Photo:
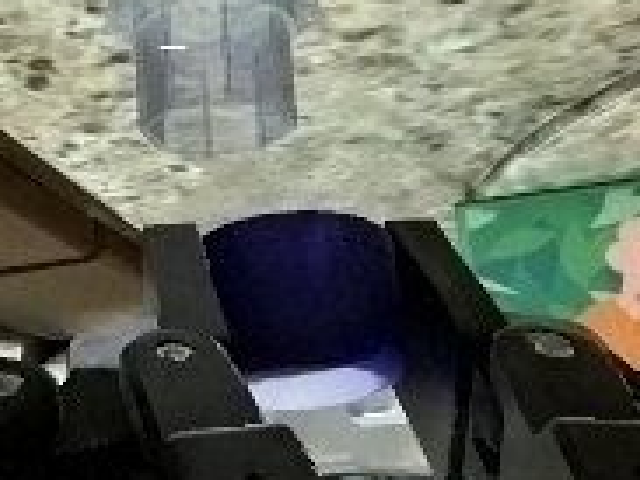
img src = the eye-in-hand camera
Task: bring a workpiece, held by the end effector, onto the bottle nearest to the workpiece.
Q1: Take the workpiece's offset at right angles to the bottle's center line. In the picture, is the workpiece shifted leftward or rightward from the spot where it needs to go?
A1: It's shifted rightward.
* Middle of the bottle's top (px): [218, 129]
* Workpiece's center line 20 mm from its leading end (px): [301, 385]
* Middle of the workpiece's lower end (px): [289, 250]
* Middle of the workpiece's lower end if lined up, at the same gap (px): [226, 249]
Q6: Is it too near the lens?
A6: No
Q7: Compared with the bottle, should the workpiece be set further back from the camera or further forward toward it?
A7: Further forward
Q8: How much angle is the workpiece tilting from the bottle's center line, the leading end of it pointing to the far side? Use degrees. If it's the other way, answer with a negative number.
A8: 6
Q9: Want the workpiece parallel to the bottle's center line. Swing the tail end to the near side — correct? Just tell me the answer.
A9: No
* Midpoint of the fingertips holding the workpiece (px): [284, 290]
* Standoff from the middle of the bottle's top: 18.7 mm
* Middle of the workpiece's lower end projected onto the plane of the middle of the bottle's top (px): [280, 130]
